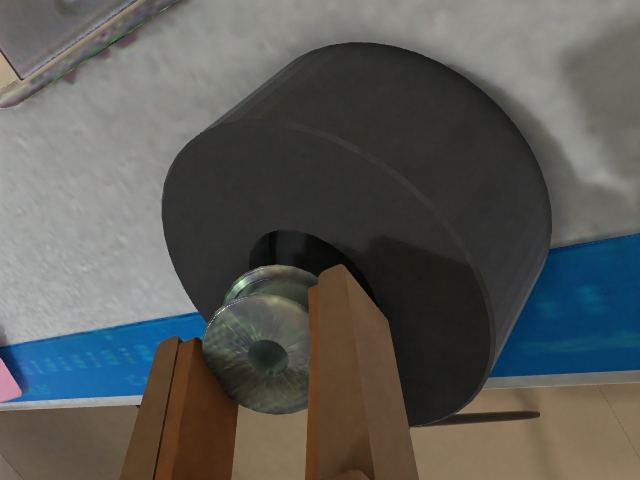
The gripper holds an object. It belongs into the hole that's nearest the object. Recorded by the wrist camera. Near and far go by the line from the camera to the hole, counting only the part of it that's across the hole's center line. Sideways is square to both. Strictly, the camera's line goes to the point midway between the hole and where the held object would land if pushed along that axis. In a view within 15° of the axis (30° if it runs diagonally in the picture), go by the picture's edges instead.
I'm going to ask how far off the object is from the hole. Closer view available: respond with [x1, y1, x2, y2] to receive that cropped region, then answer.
[130, 130, 400, 400]
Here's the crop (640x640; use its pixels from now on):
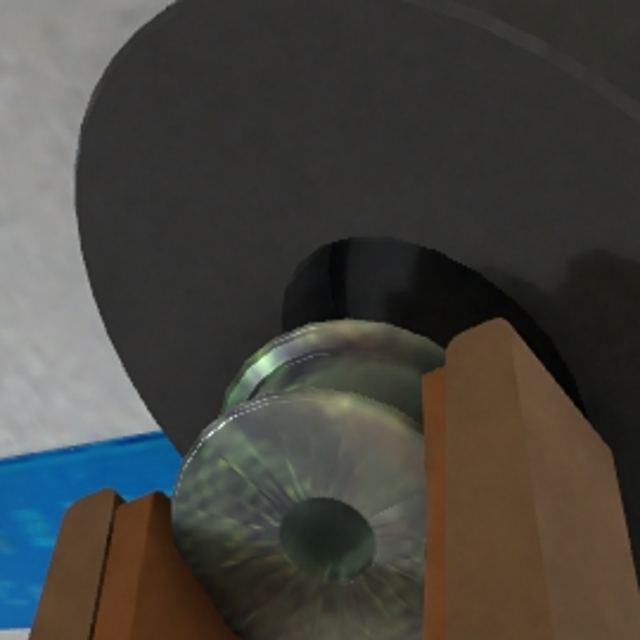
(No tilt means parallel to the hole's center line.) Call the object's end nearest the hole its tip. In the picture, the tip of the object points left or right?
left
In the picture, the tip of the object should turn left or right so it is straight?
right
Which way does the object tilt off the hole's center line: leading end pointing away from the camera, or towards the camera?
away
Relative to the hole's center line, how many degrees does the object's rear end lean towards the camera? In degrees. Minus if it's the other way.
23
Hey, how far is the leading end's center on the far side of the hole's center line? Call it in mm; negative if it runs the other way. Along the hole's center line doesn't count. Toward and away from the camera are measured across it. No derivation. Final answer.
-0.7
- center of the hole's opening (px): (429, 383)
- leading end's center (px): (365, 455)
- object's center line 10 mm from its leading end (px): (329, 534)
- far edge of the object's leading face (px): (292, 557)
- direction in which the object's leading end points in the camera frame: [0.18, -0.40, 0.90]
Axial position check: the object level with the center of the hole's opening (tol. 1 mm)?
no
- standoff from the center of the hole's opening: 8.8 mm
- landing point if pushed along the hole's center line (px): (430, 376)
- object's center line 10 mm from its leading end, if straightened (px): (283, 554)
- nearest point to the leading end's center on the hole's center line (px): (364, 462)
